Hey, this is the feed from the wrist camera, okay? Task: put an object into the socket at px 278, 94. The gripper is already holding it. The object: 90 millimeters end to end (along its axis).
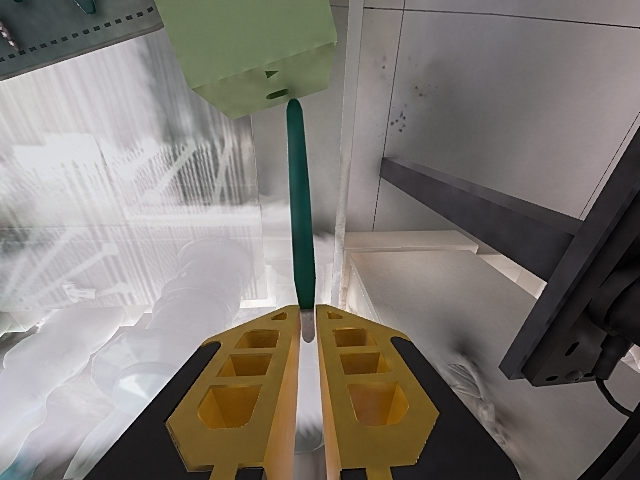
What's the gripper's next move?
Swing the object's tail end 14° to the right, pivoting on its leading end. Move the object 4.2 mm to the left and 3.4 mm nearer to the camera. Then guide it straight in.
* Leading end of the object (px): [293, 99]
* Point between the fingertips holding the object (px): [307, 313]
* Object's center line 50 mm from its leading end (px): [303, 248]
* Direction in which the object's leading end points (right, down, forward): [-0.05, -0.97, -0.24]
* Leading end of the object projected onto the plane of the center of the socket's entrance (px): [292, 93]
